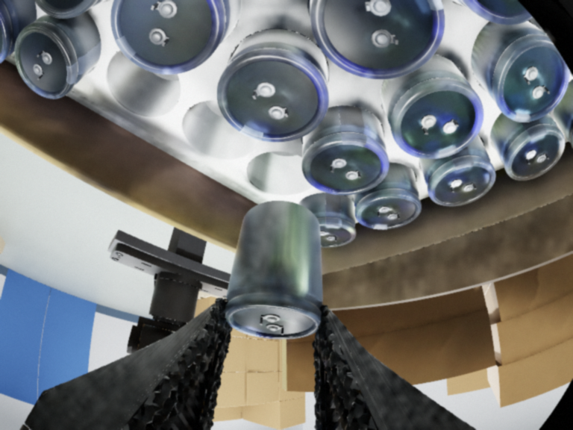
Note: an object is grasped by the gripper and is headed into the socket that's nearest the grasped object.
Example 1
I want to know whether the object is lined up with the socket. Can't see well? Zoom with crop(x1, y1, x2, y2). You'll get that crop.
crop(150, 50, 460, 360)
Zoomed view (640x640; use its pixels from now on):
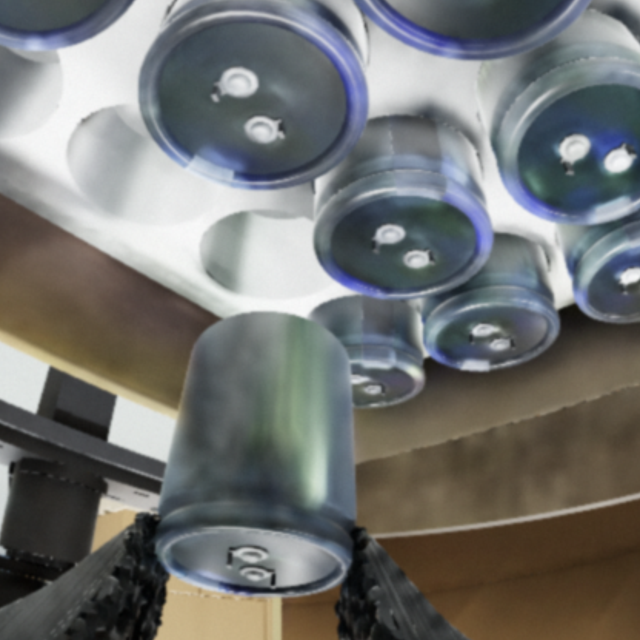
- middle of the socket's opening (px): (269, 259)
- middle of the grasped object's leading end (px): (270, 367)
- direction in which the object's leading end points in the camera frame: [0.05, -0.71, 0.71]
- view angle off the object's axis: 48 degrees
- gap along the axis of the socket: 33.9 mm
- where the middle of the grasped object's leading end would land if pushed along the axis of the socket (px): (281, 256)
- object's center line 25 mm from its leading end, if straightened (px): (260, 468)
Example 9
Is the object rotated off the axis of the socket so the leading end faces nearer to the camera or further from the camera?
further
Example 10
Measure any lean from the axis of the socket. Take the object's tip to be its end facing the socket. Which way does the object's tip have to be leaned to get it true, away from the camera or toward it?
Toward
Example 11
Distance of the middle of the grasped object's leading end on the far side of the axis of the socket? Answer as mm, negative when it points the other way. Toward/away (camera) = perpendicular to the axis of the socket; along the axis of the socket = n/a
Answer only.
-2.0
